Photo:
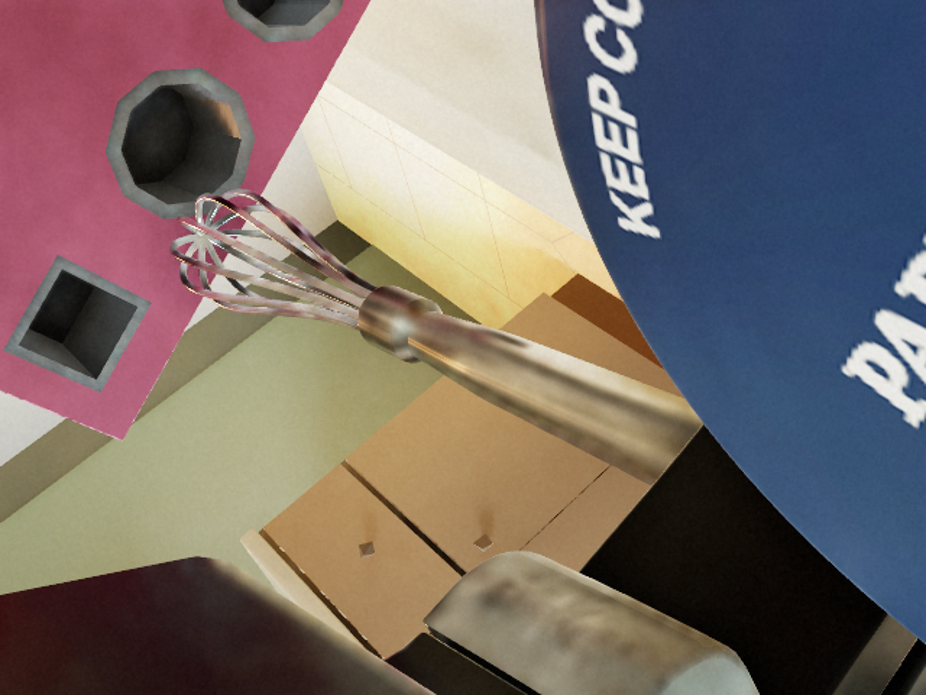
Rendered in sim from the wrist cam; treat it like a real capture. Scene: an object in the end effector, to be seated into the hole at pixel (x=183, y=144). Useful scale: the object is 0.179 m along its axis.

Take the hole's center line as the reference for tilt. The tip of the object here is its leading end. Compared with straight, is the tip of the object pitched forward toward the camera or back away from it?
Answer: The tip is pitched forward toward the camera.
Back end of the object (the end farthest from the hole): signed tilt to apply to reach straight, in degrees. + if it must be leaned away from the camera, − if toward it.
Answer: -5°
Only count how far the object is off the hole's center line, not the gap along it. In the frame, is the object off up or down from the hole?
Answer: down
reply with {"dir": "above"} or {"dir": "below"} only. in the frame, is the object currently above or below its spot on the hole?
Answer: {"dir": "below"}
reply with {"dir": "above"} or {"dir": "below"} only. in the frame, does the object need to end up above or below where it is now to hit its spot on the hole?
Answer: {"dir": "above"}
